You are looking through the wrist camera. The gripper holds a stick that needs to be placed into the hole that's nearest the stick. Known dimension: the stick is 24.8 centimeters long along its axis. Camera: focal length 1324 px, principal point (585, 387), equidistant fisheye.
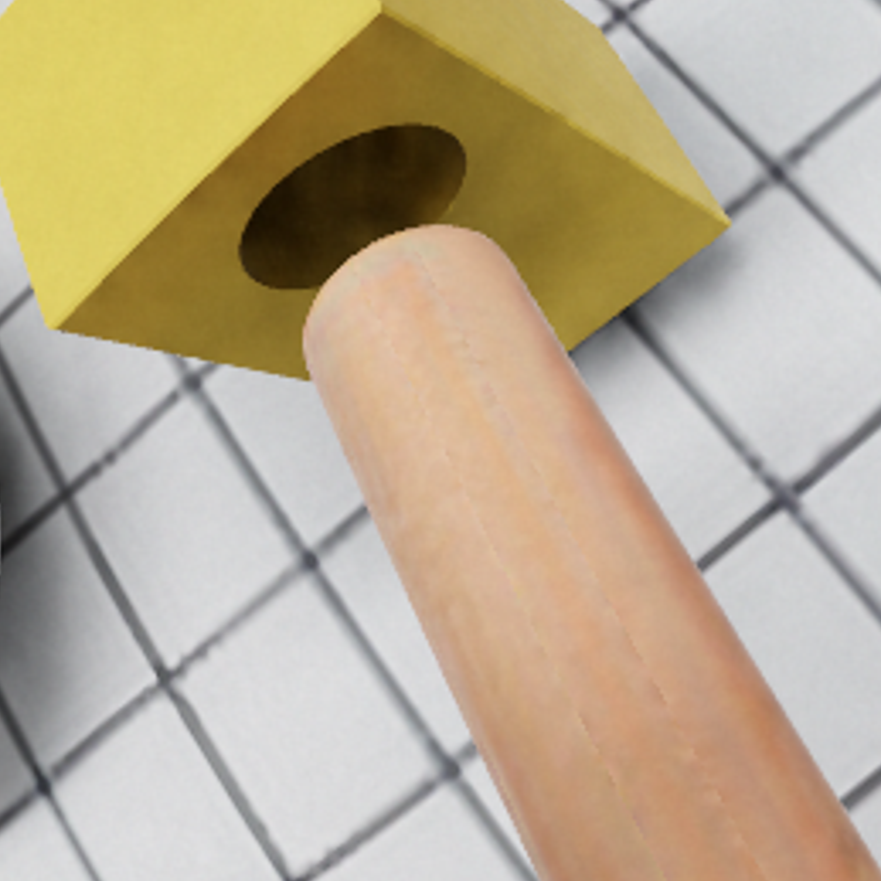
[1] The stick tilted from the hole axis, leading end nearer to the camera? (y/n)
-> no
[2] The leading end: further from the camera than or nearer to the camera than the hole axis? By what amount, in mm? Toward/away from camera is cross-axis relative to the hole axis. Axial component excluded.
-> nearer, 6.4 mm
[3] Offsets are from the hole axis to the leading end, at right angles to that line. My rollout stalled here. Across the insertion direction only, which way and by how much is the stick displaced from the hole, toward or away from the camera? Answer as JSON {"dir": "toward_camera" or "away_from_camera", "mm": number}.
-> {"dir": "toward_camera", "mm": 6.4}
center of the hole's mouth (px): (354, 211)
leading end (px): (399, 301)
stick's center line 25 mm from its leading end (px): (478, 453)
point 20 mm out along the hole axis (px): (417, 333)
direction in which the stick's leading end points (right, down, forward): [-0.42, -0.70, 0.58]
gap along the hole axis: 18.2 mm
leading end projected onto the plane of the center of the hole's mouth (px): (341, 187)
